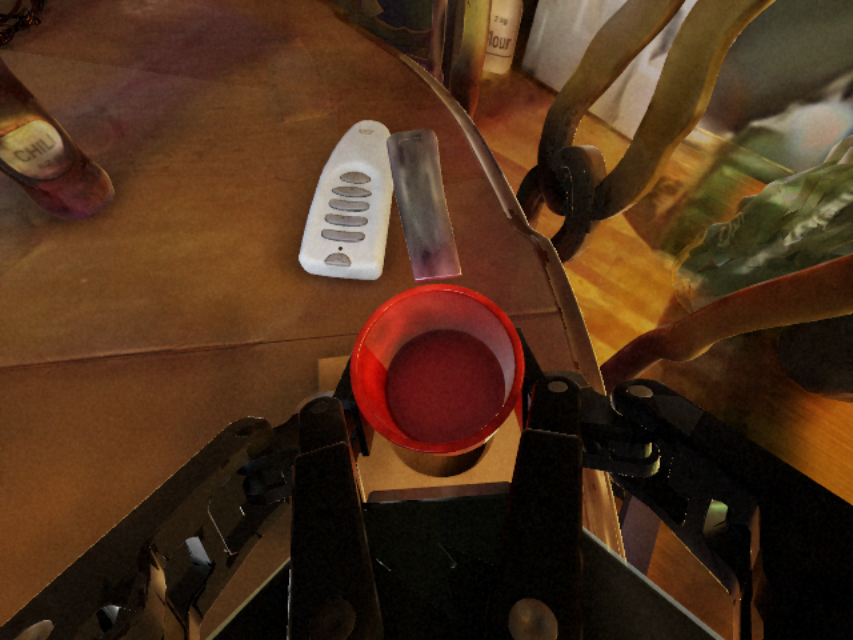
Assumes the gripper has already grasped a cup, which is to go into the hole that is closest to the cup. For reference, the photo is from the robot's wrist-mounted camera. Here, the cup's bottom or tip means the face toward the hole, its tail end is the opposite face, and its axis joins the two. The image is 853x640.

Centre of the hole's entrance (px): (440, 416)
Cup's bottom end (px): (444, 387)
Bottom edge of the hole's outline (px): (441, 477)
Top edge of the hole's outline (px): (439, 363)
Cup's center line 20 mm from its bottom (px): (439, 373)
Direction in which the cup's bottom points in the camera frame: [0.12, 0.39, 0.91]
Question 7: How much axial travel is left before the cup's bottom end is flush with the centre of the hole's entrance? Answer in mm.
Can't tell exactly from nearly end-on: probably 33 to 52 mm. A look from the side would help.
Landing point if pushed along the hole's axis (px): (437, 409)
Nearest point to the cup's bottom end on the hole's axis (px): (447, 395)
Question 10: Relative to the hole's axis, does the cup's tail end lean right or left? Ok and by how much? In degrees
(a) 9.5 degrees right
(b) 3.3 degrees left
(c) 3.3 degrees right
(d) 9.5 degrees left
d
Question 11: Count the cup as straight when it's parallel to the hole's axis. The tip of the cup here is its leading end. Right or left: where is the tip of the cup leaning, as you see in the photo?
right
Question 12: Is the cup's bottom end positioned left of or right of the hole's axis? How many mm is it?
1 mm left
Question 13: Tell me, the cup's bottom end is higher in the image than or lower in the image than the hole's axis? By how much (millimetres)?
3 mm higher
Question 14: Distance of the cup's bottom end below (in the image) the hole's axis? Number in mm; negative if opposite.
-3
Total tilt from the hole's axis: 10.2 degrees
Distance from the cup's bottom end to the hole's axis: 4 mm
